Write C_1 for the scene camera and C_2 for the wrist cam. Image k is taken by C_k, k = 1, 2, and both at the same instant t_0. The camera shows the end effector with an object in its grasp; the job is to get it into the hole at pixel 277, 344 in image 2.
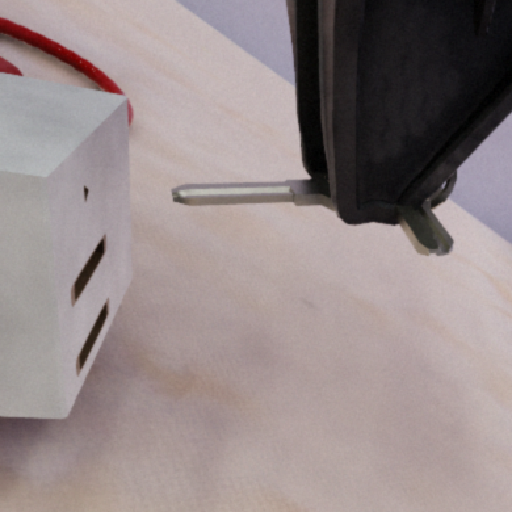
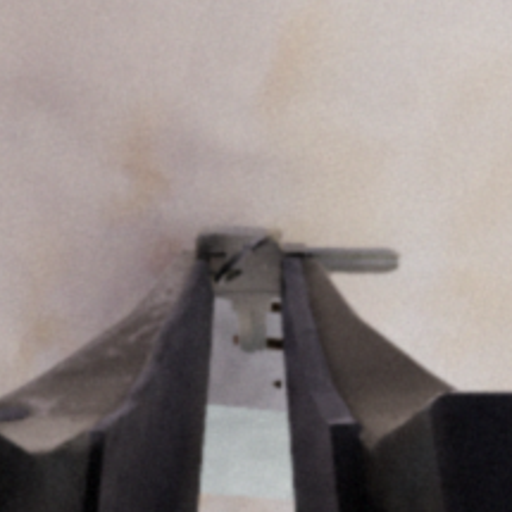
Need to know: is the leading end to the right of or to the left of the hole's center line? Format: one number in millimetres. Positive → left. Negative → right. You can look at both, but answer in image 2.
4.8
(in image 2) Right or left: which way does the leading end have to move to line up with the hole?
Right
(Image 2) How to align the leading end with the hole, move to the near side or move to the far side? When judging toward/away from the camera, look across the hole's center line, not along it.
Far side
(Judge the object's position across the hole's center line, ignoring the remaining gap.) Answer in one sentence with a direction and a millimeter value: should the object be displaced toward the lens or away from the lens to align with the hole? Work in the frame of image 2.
It should be displaced 11.9 mm away from the lens.
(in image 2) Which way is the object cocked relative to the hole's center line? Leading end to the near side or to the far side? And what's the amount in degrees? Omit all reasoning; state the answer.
Far side, 10°
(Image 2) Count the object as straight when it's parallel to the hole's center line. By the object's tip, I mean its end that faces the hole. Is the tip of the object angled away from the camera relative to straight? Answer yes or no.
yes
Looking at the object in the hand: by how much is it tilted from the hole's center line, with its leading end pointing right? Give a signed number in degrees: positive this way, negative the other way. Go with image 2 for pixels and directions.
9
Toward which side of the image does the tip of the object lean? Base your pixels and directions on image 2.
Right
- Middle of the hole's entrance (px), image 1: (90, 267)
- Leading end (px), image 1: (172, 196)
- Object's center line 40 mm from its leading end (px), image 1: (411, 188)
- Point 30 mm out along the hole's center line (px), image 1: (296, 289)
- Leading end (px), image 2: (253, 350)
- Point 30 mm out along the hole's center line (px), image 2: (305, 262)
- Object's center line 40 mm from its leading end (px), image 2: (248, 243)
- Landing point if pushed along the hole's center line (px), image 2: (245, 376)
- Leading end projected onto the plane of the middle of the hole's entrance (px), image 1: (99, 185)
